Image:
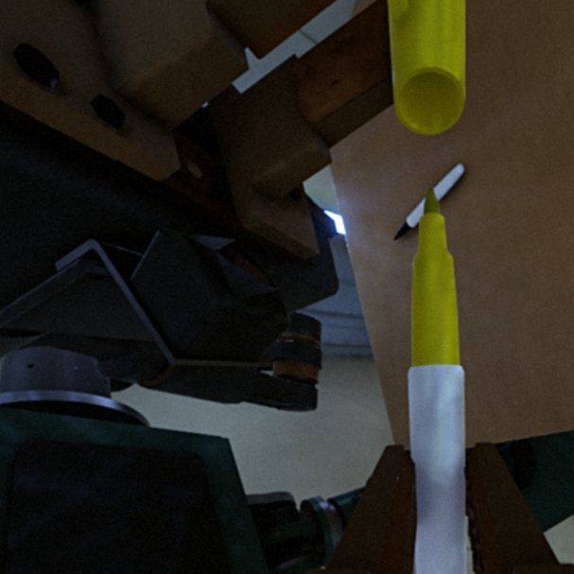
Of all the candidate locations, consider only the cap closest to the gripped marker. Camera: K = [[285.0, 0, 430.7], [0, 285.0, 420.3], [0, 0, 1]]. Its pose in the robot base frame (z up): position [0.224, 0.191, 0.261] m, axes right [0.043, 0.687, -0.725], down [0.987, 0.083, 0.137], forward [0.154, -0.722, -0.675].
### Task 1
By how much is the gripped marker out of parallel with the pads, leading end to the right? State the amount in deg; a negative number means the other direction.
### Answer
0

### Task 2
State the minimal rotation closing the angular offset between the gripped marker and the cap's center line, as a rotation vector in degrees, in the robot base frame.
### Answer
[0, 2, -2]

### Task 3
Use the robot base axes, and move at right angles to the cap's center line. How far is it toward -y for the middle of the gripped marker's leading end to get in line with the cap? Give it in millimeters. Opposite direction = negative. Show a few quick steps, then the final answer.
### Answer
Move to the right ≈ 0.2 mm, along [0.01, 0.70, -0.71]
Move further from the camera ≈ -3.2 mm, along [0.01, -0.71, -0.70]
y: 0.2 × 0.7 + -3.2 × -0.71 = 2.4 mm
Answer: -2.4

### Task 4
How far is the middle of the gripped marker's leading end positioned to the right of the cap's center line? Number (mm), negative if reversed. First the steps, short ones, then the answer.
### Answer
Leading end at (431, 189), cap at (429, 104)
Gap along the axis ≈ 12.5 mm
Pushed straight in, it lands at (429, 120)
Its miss has a component of 0.8 px to the left
Scale that way ≈ 5.19 px/mm
Offset = 0.8 / 5.19 = 0.2 mm
Answer: -0.2

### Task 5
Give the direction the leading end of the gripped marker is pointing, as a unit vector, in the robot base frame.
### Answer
[-1.00, -0.04, -0.06]

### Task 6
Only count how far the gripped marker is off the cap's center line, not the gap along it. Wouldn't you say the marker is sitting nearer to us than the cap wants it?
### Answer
No

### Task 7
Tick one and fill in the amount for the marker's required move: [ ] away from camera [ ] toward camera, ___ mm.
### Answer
Toward camera, 3.2 mm

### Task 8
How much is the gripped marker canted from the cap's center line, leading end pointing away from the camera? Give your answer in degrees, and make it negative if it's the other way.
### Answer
+3

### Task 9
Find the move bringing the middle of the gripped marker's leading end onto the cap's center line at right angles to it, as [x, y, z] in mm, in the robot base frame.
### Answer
[0.0, 2.4, 2.1]
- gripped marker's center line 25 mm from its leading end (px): (434, 315)
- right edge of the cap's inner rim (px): (460, 103)
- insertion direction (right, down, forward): [-0.03, -0.99, -0.14]
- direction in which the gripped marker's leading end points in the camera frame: [-0.03, -1.00, -0.09]
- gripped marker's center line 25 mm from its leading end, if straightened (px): (434, 316)
